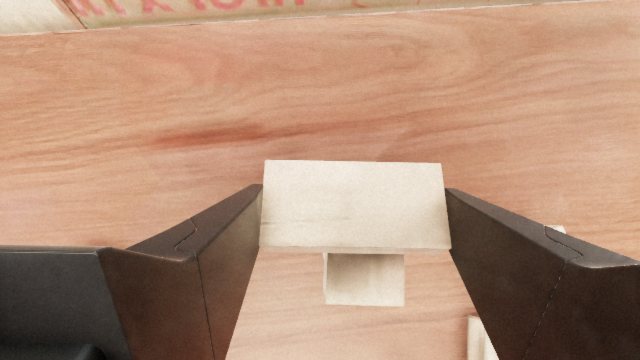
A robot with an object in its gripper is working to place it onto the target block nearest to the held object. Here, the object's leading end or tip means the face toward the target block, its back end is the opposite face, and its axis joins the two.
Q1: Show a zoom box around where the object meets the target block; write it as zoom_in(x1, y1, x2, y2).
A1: zoom_in(150, 30, 480, 360)
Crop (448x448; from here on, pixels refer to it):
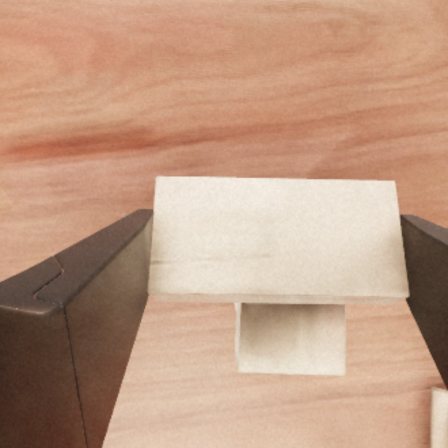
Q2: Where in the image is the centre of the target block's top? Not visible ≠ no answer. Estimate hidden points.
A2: [292, 320]
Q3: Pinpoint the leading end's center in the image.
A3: [271, 248]
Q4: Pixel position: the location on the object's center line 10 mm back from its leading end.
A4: [276, 238]
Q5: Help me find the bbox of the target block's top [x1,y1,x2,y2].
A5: [237, 265, 347, 376]
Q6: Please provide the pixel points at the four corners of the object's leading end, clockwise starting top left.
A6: [163, 196], [377, 200], [388, 305], [155, 301]
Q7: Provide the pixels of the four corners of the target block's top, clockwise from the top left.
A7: [239, 265], [346, 267], [347, 376], [237, 375]
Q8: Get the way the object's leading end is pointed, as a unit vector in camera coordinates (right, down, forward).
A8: [-0.02, 0.34, 0.94]
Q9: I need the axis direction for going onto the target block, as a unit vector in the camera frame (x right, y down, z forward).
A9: [-0.02, 0.12, 0.99]
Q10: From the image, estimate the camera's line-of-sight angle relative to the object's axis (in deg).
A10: 16
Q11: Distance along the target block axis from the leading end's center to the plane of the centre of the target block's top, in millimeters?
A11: Unclear from nearly end-on: roughly 0 to 9 mm. A look from the side would help.
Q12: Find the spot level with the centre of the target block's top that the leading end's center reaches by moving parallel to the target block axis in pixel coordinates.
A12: [269, 249]
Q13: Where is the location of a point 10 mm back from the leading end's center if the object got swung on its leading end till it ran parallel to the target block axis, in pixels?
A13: [276, 247]
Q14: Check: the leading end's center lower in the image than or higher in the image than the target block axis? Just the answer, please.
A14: higher
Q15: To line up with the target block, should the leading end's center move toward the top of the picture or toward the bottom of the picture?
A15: down
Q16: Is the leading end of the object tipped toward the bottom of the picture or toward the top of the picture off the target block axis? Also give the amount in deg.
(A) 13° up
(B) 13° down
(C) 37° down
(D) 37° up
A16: B
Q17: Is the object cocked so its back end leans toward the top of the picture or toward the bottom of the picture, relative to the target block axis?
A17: up
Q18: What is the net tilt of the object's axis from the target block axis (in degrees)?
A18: 13
